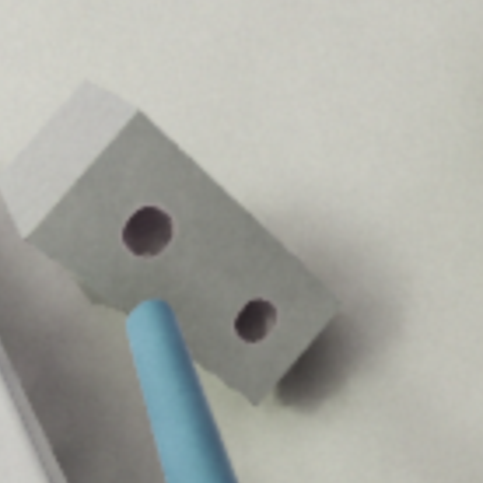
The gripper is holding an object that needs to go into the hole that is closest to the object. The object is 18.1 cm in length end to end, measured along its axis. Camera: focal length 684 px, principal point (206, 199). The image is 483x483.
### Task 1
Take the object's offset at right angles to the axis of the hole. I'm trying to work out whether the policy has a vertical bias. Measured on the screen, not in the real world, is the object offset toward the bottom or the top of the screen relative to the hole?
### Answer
Bottom
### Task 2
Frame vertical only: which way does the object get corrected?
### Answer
Toward the top
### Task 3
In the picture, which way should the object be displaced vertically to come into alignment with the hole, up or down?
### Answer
Up
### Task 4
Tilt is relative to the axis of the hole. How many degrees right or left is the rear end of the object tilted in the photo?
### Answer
9.1° left.
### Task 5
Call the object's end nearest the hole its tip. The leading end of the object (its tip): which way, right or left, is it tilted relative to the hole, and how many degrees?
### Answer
Right, 9.1°
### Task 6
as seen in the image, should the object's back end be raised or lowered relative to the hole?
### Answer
it should be raised.
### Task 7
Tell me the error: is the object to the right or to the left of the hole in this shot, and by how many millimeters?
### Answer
To the left, 5 millimeters
